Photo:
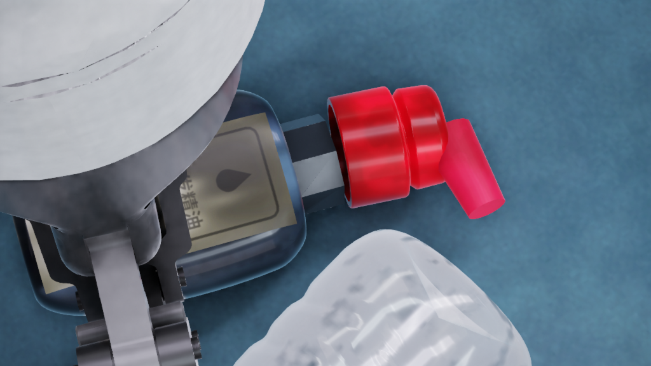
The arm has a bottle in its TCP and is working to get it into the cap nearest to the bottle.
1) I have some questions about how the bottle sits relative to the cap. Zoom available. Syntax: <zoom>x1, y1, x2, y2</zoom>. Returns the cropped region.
<zoom>160, 0, 420, 260</zoom>
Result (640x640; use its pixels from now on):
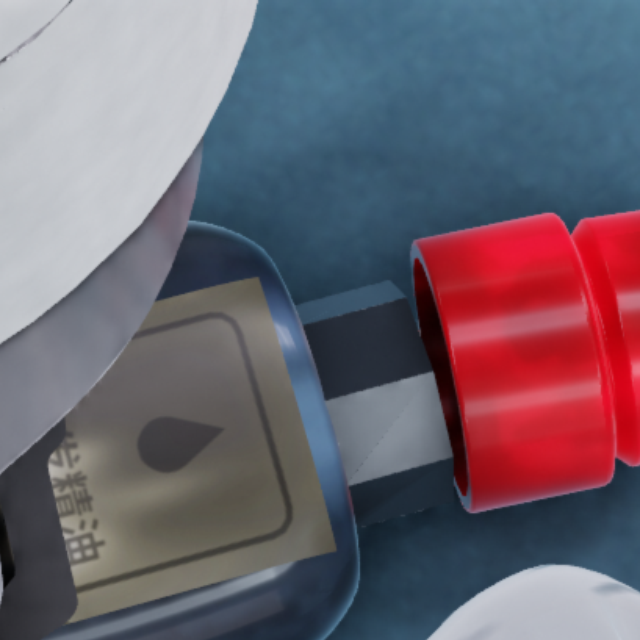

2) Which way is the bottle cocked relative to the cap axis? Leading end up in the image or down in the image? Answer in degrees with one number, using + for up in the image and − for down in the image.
+4

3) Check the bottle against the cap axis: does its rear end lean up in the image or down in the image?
Down
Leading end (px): [422, 390]
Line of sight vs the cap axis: 84°
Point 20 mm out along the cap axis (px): [266, 412]
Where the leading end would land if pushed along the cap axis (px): [441, 386]
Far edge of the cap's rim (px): [429, 379]
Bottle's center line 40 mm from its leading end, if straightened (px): [73, 461]
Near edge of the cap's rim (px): [452, 374]

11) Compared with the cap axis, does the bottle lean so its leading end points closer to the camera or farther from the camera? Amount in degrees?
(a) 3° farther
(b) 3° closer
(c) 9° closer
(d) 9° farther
a
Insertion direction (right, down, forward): [0.98, -0.20, 0.09]
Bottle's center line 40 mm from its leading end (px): [79, 483]
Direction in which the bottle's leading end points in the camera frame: [0.96, -0.26, 0.13]
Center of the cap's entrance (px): [440, 377]
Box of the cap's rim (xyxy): [413, 256, 468, 497]
